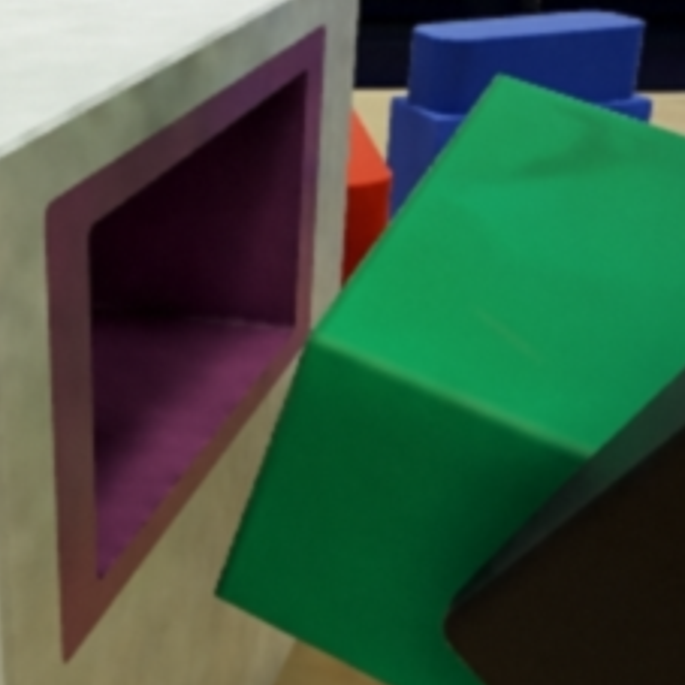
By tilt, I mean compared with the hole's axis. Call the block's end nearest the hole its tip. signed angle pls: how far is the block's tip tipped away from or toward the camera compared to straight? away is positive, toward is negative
-5°
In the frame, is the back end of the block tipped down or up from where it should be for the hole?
down
